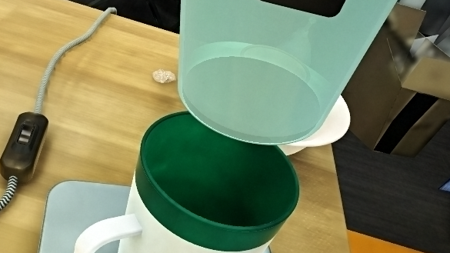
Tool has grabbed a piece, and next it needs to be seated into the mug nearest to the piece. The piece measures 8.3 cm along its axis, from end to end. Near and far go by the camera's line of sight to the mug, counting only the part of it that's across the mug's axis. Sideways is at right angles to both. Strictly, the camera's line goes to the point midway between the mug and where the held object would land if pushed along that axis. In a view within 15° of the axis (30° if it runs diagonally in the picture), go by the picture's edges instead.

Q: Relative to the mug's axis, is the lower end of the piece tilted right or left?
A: right
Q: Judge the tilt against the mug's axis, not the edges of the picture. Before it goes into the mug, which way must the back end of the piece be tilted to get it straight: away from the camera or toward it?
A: The back end must be tilted 3° away from the camera.
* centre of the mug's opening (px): (220, 162)
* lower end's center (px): (250, 97)
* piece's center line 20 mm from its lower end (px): (262, 54)
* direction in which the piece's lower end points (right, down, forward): [-0.10, 0.77, 0.63]
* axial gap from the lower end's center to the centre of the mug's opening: 37.3 mm
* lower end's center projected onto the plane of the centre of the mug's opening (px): (221, 163)
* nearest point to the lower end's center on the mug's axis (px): (249, 96)
